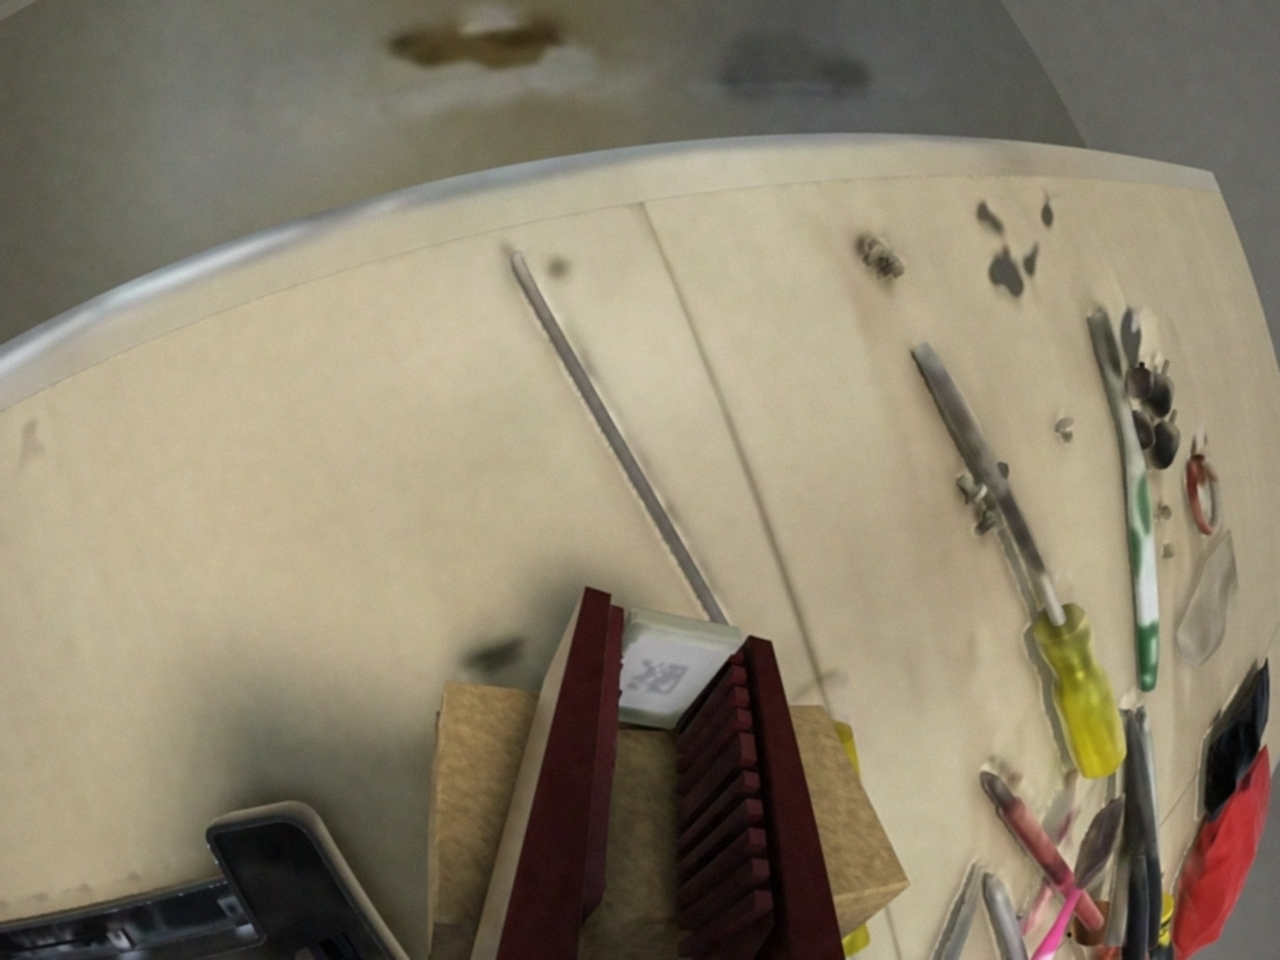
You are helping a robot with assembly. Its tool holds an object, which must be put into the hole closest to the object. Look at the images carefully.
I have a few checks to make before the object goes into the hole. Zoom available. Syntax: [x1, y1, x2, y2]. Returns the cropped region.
[500, 550, 730, 780]
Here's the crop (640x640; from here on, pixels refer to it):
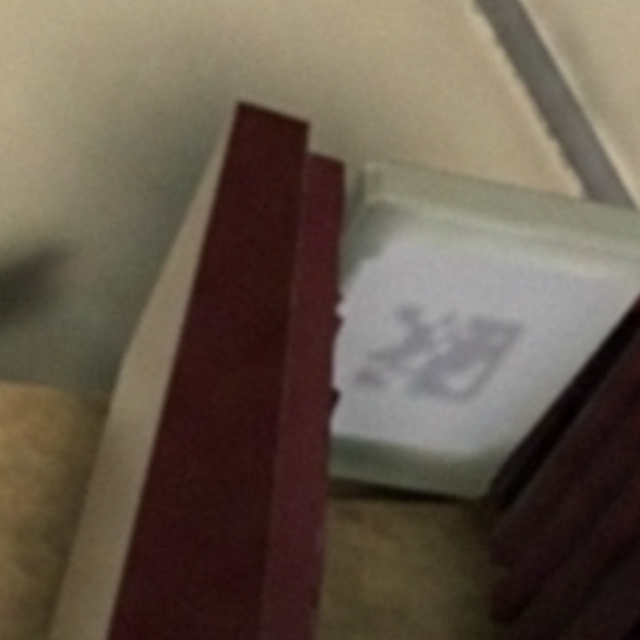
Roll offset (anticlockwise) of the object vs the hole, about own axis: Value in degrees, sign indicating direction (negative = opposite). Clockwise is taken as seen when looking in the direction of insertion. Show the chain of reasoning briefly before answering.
Across its leading end, its midline runs from (215, 439) to (480, 481)
Matched to the hole, that would run from (215, 448) to (478, 472)
So it's rolled about 4° clockwise
So: -4
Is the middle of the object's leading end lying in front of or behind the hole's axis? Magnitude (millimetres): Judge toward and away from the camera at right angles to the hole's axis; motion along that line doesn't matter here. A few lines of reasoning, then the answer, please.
Leading end at (350, 462), hole at (343, 476)
Gap along the axis ≈ 2.1 mm
Pushed straight in, it lands at (341, 484)
Its miss has a component of 7.3 px toward the viewer
Scale that way ≈ 11.82 px/mm
Offset = 7.3 / 11.82 = 0.6 mm
So: 0.6 mm in front
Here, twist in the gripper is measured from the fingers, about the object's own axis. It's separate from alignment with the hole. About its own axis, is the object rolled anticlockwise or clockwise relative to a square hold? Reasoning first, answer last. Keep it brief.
Across its leading end, its midline runs from (215, 439) to (480, 481)
Square in the fingers, that would run from (216, 425) to (480, 494)
So it's rolled about 6° anticlockwise
So: anticlockwise
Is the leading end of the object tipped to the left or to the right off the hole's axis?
left
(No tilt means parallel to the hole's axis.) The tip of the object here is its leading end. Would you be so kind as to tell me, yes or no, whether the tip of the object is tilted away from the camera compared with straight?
Yes
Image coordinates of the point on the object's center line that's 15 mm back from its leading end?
(447, 327)
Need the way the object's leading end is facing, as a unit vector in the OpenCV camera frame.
[-0.36, 0.75, 0.56]
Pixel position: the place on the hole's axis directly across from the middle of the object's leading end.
(352, 455)
